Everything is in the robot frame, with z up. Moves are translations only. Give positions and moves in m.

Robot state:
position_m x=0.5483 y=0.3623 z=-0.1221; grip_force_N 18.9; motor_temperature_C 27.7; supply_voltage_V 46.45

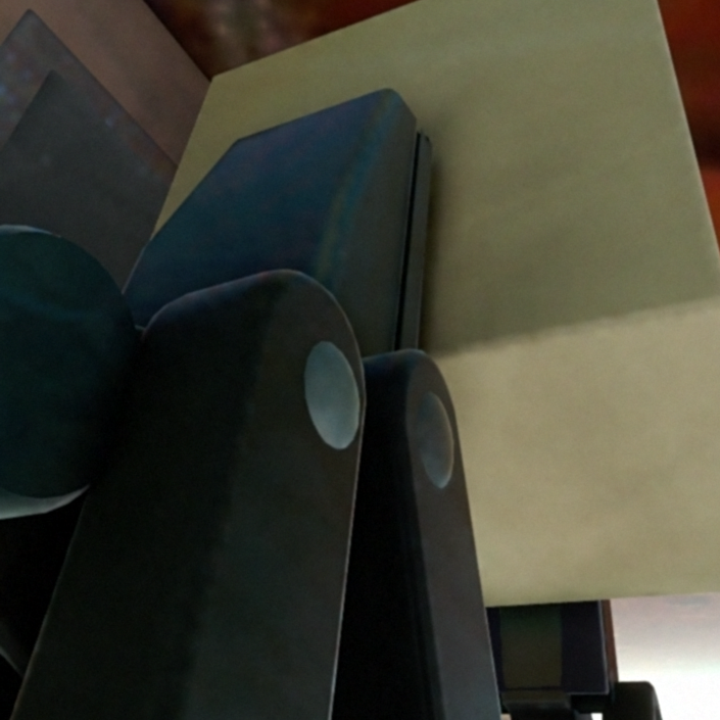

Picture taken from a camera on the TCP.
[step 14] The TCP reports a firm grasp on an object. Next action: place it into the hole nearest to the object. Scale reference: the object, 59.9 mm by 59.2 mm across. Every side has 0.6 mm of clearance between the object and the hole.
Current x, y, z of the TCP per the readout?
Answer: x=0.5483 y=0.3623 z=-0.1221
